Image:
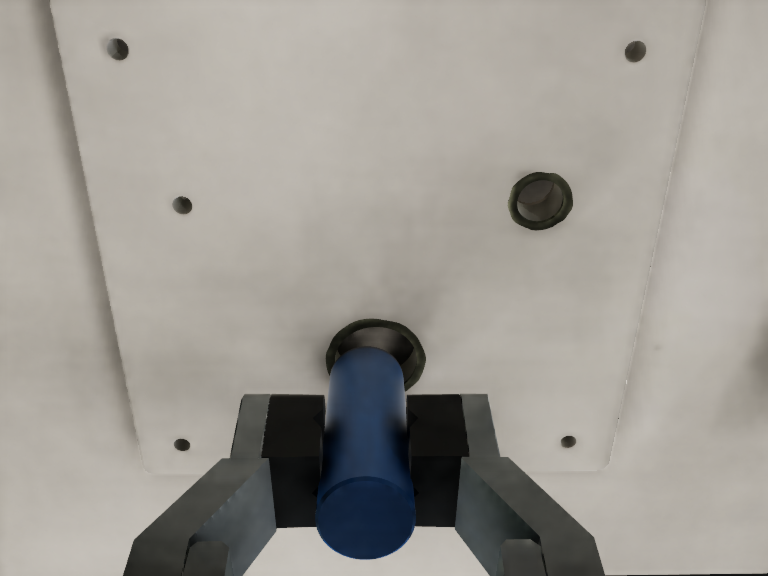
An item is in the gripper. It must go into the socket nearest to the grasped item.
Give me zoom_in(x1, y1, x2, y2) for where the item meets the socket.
zoom_in(210, 136, 650, 576)
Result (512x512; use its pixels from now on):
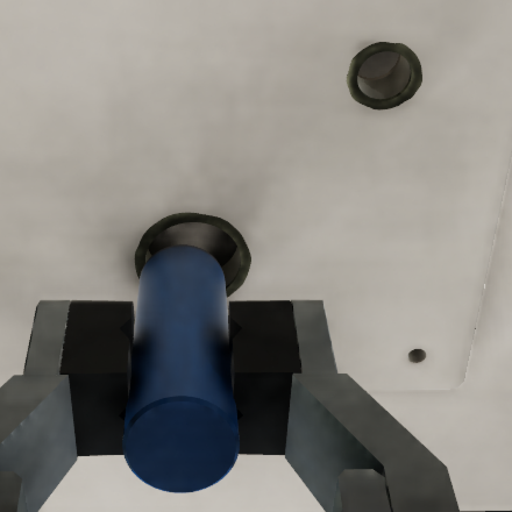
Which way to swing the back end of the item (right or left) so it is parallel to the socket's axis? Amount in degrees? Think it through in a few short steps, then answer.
Leading end at (182, 282)
30 mm back along its center line: (181, 370)
If it were straight, that would be at (182, 397)
The difference has a component of 0.4 px left
At about 6.38 px/mm, that's 0.4 / 6.38 = 0.1 mm
Its back end leans asin(0.1 / 30) = 0° that way
Answer: 0°
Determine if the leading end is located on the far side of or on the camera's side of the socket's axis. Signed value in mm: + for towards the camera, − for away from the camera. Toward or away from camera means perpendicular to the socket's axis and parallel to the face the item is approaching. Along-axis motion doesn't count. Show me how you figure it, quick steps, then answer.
Leading end at (182, 282), socket at (193, 262)
Gap along the axis ≈ 1.8 mm
Pushed straight in, it lands at (182, 276)
Its miss has a component of 14.2 px away from the camera
Scale that way ≈ 4.31 px/mm
Offset = 14.2 / 4.31 = 3.3 mm
Answer: -3.3
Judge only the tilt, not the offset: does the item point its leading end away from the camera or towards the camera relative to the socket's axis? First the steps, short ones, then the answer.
If it were straight, the item would be seen about 37° from end-on
It's seen about 27° from end-on
Its back end leans 37 - 27 = 10° towards the camera, so its leading end points away from the camera
Answer: Away
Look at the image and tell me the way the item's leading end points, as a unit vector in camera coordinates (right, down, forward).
[-0.02, -0.35, 0.94]
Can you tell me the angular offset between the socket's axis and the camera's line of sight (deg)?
36
